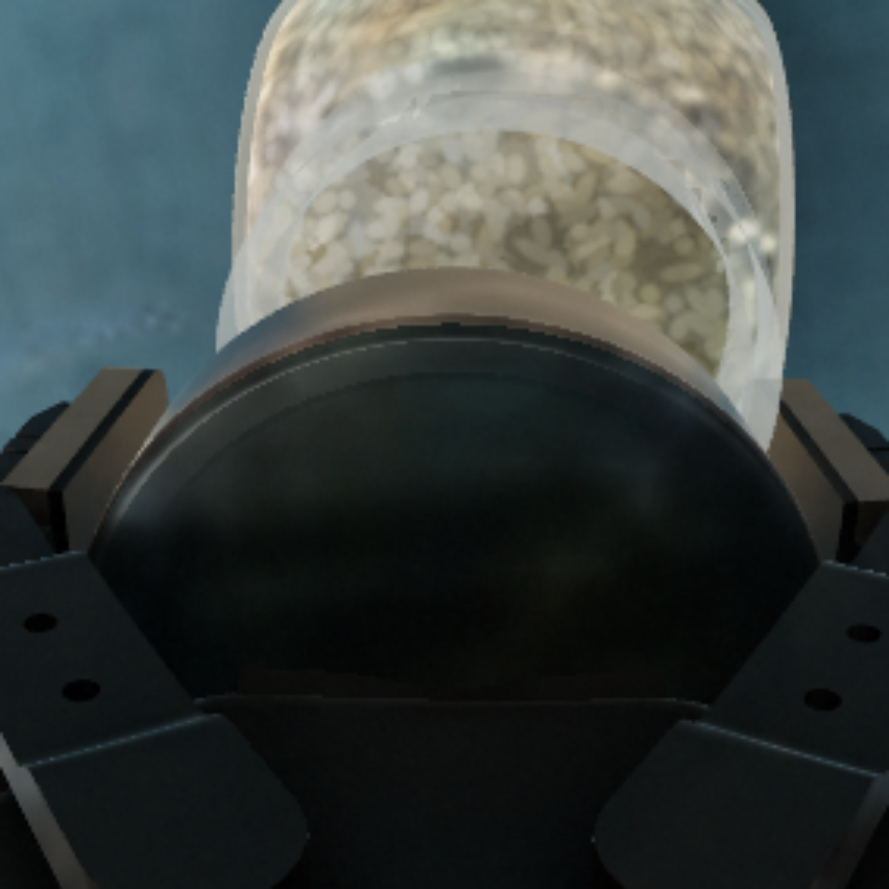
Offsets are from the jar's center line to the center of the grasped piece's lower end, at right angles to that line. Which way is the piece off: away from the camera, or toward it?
away
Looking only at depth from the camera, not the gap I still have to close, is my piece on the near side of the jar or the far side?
It's on the far side.
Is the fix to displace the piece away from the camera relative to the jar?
No
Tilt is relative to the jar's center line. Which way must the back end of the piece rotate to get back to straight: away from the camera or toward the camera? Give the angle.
Away from the camera, 7°
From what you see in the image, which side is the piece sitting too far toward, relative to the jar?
The left
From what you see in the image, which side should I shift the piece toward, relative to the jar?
The right
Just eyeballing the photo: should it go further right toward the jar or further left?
It should go further right.
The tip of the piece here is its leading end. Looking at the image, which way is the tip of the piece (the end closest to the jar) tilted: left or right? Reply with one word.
left
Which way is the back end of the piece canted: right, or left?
It's canted right.
